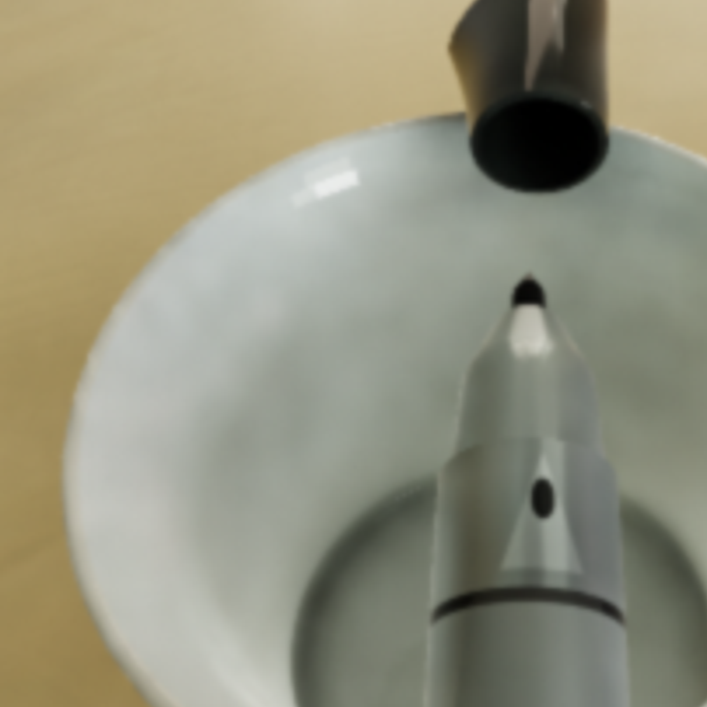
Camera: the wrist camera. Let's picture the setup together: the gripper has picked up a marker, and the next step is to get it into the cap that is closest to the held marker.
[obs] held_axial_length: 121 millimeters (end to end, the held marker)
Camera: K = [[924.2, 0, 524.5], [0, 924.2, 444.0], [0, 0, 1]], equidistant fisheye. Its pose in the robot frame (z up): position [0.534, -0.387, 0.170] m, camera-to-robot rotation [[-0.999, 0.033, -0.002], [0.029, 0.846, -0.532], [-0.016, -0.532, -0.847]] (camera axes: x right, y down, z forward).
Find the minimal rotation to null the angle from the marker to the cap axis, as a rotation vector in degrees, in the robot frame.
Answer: [-1, 0, -1]

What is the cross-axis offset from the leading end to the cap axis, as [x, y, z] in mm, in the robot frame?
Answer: [-0.7, 0.0, -2.3]

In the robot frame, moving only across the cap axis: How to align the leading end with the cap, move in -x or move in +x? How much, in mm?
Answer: -x, 1 mm

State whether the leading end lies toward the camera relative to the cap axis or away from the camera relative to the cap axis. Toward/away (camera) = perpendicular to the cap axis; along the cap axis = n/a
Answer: Toward

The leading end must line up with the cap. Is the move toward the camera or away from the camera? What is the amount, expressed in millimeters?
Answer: Away, 2 mm

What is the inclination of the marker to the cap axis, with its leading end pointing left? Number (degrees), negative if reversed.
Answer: +1

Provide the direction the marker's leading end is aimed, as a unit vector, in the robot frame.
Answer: [-0.03, -1.00, 0.00]

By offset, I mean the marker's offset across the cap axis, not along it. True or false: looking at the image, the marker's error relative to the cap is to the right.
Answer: False

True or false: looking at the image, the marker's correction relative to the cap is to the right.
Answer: True

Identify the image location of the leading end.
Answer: (529, 271)

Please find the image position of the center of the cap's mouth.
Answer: (539, 145)

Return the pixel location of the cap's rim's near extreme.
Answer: (540, 97)

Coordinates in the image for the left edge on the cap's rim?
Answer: (478, 143)

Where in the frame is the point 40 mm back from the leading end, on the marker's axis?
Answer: (526, 667)

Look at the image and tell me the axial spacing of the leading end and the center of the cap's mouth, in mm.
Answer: 22 mm

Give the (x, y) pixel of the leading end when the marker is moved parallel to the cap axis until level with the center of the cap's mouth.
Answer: (533, 130)

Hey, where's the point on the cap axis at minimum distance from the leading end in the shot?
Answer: (536, 286)

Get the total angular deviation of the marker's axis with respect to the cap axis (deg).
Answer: 1°
